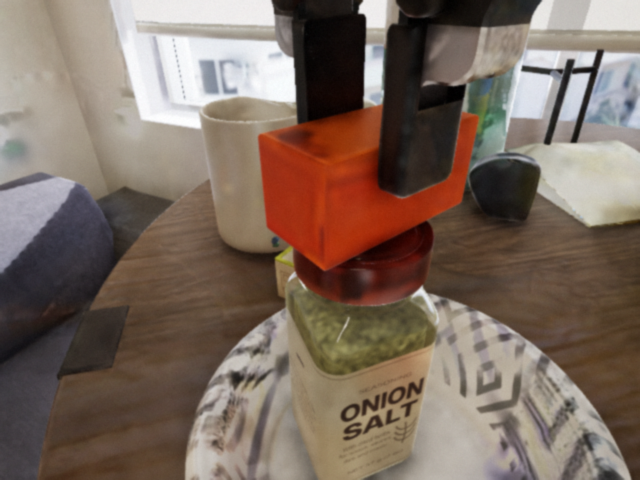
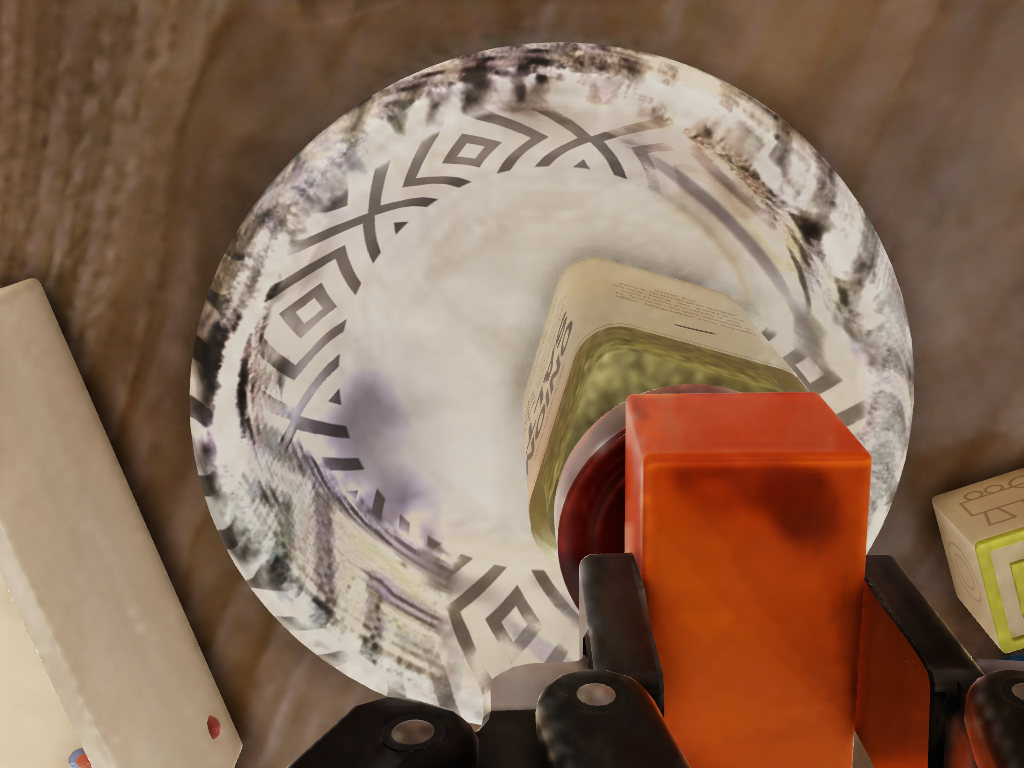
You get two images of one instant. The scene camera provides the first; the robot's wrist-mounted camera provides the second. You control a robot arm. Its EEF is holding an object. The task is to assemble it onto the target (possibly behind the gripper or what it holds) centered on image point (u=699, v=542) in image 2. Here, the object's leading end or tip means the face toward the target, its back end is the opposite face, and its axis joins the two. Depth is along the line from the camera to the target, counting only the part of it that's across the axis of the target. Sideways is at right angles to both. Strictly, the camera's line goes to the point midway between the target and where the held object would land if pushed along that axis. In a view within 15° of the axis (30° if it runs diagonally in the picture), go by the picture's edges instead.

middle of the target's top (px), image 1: (362, 227)
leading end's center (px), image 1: (368, 215)
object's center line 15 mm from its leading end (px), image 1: (371, 171)
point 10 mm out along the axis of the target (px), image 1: (363, 198)
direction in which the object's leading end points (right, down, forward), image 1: [0.01, 0.84, 0.55]
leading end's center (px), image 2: (716, 577)
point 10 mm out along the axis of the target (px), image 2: (709, 569)
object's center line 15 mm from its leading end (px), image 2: (732, 622)
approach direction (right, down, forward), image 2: [0.00, -0.27, 0.96]
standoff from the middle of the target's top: 1.3 mm
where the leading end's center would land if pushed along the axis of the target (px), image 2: (715, 573)
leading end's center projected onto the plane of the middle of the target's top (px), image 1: (368, 218)
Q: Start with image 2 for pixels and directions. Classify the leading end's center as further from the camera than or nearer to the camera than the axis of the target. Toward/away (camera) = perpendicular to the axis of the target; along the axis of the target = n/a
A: further
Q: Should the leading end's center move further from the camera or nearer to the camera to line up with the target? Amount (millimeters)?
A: 5.9 mm nearer
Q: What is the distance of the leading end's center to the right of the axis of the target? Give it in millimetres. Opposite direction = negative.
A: 0.6
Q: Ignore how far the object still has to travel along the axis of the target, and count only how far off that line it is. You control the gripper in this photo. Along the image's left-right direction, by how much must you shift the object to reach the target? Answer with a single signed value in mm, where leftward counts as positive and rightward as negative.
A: +0.6 mm
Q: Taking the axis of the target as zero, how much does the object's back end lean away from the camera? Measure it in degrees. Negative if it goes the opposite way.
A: 0
